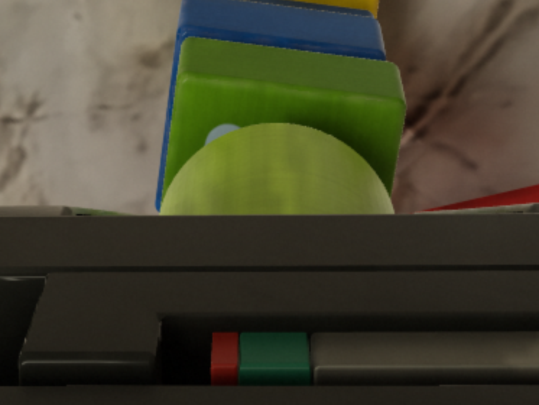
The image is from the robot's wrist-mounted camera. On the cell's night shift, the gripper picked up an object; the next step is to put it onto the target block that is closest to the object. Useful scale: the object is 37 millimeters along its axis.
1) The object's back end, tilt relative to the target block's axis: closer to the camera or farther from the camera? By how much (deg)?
8.6° closer

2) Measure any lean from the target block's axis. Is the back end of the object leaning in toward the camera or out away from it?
toward

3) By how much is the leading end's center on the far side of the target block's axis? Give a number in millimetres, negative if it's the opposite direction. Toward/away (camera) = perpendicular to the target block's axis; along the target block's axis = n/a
0

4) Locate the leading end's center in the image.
[276, 236]

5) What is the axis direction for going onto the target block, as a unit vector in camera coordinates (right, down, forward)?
[0.04, -0.29, 0.96]

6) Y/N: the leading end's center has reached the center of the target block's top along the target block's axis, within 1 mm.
no

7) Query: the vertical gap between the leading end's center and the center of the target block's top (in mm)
11

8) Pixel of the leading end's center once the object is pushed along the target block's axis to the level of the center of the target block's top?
[276, 193]

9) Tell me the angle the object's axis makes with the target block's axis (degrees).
8.6
